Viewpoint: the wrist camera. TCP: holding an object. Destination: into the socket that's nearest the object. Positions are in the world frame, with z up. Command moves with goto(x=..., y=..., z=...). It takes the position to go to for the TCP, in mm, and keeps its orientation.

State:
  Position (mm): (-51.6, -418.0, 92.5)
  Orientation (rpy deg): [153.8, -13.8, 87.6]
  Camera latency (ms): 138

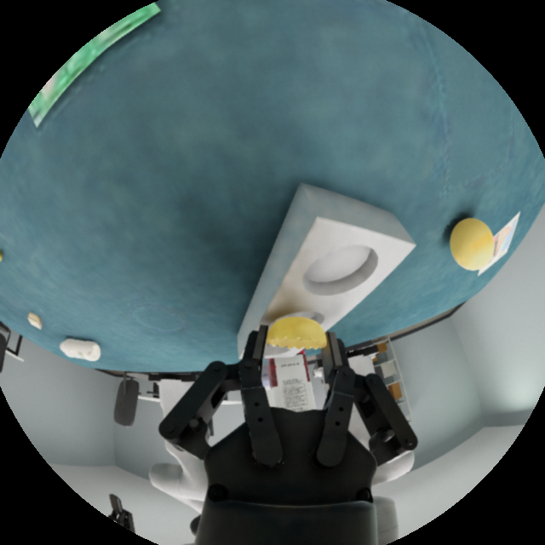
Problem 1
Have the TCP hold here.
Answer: goto(x=-51.6, y=-418.0, z=92.5)
